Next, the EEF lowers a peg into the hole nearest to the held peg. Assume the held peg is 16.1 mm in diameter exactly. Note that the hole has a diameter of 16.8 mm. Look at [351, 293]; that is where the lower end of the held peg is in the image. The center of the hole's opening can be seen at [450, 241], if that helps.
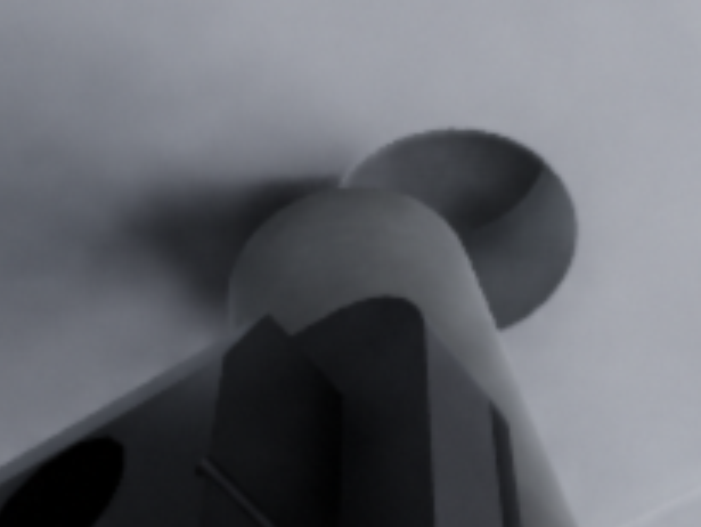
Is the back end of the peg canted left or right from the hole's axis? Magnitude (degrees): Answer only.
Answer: Right, 7 degrees
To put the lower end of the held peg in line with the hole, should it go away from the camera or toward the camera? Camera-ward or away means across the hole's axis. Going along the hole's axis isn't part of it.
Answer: Toward
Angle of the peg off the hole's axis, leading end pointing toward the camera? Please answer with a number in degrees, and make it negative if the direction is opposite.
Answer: -5
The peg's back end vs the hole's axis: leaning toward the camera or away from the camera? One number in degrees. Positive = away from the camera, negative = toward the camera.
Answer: -5
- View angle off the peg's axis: 31 degrees
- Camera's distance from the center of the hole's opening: 9.3 cm
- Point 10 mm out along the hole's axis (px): [461, 331]
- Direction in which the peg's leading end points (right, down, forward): [-0.22, -0.52, 0.83]
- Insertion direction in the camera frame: [-0.10, -0.60, 0.79]
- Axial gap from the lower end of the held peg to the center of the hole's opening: 2.1 mm
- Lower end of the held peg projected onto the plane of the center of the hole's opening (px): [350, 275]
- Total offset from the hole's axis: 7.2 mm
